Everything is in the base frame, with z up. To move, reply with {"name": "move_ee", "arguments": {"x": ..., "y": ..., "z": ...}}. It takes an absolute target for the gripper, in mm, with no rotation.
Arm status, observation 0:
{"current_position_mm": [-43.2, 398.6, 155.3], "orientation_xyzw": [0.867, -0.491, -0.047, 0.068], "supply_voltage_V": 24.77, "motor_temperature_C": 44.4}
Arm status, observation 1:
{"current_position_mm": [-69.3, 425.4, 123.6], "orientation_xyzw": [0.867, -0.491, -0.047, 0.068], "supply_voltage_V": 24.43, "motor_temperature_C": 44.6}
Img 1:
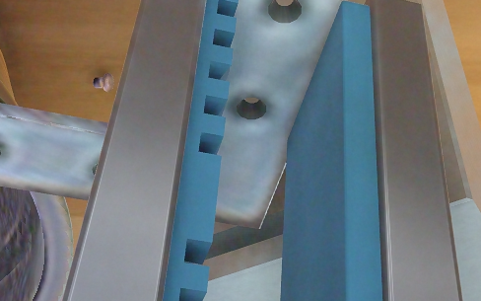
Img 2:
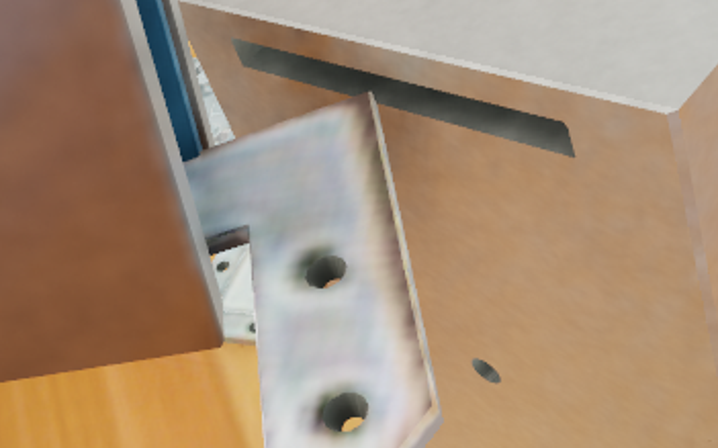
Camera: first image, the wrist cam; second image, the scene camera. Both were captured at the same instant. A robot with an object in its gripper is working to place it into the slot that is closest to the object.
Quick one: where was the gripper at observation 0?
[-43.2, 398.6, 155.3]
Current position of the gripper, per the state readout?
[-69.3, 425.4, 123.6]
